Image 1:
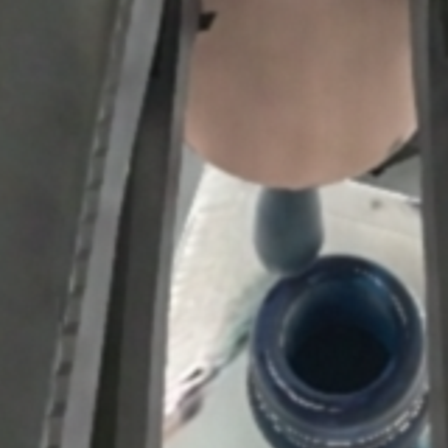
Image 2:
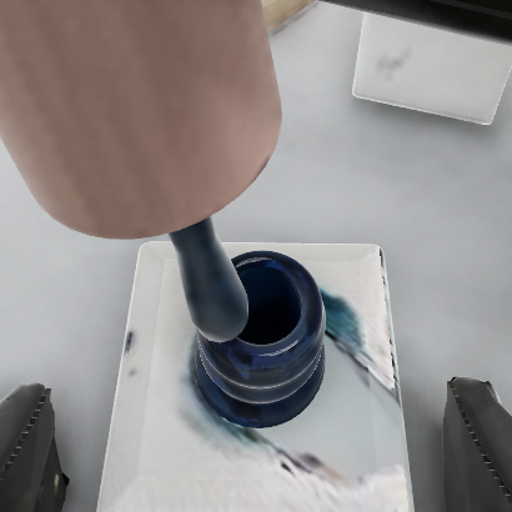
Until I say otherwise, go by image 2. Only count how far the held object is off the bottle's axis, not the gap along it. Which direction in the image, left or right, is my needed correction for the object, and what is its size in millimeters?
Right, 3.3 mm
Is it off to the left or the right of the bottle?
left
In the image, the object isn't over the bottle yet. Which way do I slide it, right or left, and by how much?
Right, 3.3 mm
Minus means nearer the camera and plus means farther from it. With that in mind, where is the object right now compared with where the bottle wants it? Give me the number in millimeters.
-4.1 mm
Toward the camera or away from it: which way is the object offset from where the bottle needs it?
Toward
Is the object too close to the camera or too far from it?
Too close
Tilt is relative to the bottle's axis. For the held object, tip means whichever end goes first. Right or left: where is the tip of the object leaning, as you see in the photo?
right
